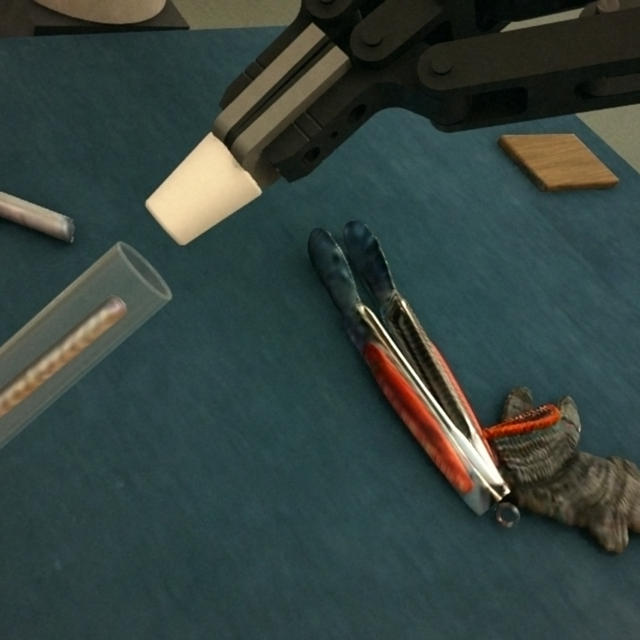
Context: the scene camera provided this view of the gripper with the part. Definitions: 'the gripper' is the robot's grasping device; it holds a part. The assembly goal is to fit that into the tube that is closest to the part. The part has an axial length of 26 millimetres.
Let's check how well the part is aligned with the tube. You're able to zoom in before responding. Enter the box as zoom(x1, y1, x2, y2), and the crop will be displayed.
zoom(20, 90, 290, 360)
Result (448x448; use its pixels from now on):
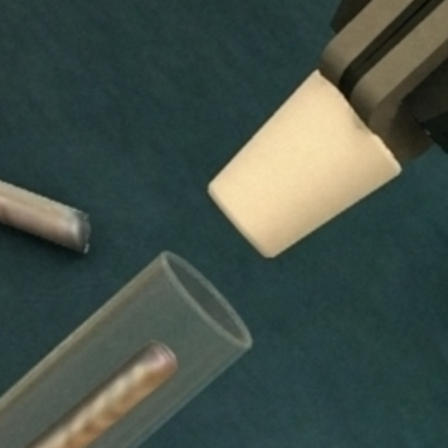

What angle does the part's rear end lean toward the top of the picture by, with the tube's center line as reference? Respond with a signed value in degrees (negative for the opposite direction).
-2

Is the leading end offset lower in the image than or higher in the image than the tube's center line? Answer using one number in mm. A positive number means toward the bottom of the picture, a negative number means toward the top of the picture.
-5.7

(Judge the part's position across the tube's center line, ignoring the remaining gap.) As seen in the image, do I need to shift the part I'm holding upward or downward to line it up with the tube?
downward

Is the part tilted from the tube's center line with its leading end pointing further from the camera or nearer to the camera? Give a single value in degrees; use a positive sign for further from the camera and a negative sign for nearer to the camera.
-4
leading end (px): (237, 224)
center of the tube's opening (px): (208, 298)
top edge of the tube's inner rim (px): (168, 256)
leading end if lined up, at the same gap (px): (263, 249)
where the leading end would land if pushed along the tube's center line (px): (182, 274)
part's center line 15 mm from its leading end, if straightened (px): (306, 162)
